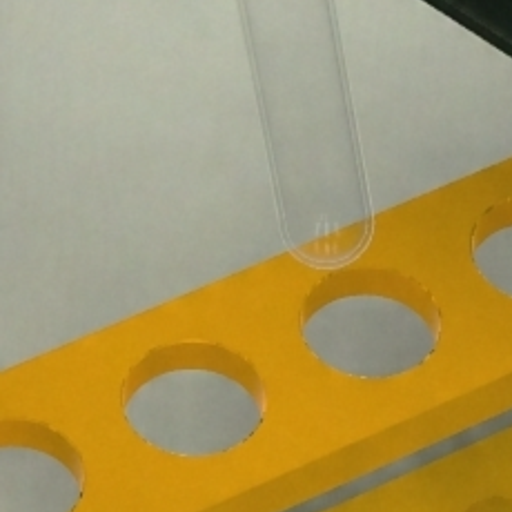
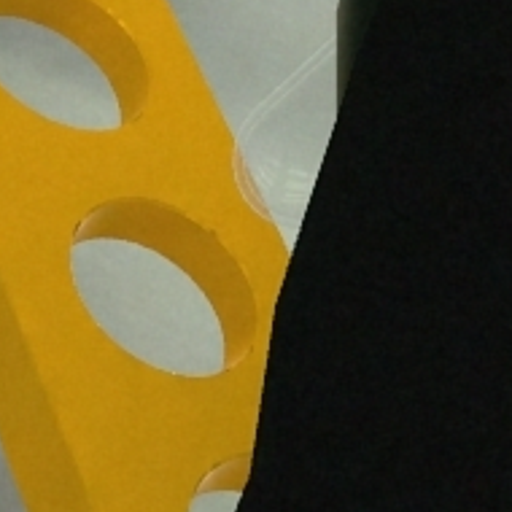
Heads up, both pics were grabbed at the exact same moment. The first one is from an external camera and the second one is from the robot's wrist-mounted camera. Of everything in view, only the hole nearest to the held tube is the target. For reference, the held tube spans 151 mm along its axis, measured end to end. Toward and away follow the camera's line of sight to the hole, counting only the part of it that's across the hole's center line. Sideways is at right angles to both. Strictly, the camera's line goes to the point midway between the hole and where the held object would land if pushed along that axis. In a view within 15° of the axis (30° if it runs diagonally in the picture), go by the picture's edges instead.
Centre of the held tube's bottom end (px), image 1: [333, 258]
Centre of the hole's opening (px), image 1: [370, 320]
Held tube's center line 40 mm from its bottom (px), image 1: [295, 53]
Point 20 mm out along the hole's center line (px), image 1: [378, 240]
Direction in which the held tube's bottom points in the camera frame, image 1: [0.11, 0.79, 0.60]
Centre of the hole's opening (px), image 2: [168, 284]
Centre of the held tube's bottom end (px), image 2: [255, 203]
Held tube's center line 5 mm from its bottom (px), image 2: [288, 174]
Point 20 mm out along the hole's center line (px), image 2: [266, 171]
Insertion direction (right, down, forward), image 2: [-0.59, 0.61, 0.54]
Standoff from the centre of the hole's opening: 9.8 mm
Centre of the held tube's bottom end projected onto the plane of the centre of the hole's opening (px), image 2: [209, 255]
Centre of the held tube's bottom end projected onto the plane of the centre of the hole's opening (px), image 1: [330, 297]
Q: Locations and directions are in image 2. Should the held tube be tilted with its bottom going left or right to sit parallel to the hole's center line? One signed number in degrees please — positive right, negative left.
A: 6.2
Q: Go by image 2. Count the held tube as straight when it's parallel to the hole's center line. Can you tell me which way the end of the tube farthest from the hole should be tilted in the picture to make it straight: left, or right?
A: Left
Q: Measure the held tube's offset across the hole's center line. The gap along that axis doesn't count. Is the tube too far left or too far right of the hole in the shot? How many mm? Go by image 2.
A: Right, 1.3 mm
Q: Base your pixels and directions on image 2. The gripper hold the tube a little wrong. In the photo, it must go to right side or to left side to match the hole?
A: Left side
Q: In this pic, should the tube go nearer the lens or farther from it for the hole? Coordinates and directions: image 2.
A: Nearer
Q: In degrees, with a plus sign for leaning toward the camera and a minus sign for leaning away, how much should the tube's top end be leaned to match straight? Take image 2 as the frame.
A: +15.6°
